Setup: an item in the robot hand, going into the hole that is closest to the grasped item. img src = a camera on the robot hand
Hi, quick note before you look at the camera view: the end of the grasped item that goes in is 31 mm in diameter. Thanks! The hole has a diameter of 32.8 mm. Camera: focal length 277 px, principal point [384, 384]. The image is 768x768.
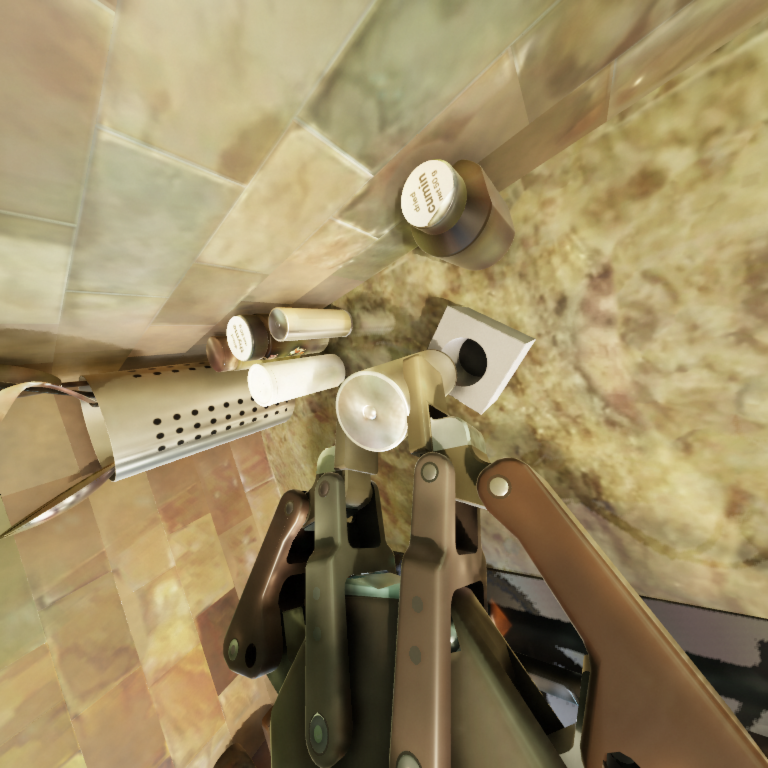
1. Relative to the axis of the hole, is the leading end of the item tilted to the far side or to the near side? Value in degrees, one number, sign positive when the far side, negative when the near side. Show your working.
If it were straight, the item would be seen about 27° from end-on
It's seen about 19° from end-on
Its back end leans 27 - 19 = 8° to the near side, so its leading end points to the far side
Answer: 8

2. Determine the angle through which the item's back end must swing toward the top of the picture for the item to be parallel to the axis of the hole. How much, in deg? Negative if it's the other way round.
3

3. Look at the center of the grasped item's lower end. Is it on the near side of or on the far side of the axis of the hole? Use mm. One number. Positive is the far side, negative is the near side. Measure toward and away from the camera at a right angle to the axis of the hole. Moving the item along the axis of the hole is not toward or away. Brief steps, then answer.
Leading end at [431, 374], hole at [461, 362]
Gap along the axis ≈ 26.1 mm
Pushed straight in, it lands at [448, 368]
Its miss has a component of 14.7 px to the far side
Scale that way ≈ 1.41 px/mm
Offset = 14.7 / 1.41 = 10.4 mm
Answer: 10.4

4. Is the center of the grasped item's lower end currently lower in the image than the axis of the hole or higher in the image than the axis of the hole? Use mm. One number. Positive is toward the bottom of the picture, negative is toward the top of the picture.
0.5
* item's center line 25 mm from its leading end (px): [418, 382]
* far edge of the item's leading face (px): [410, 382]
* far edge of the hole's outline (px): [440, 370]
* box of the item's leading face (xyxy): [408, 349, 457, 398]
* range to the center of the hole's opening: 19.2 cm
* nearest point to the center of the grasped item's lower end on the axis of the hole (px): [446, 368]
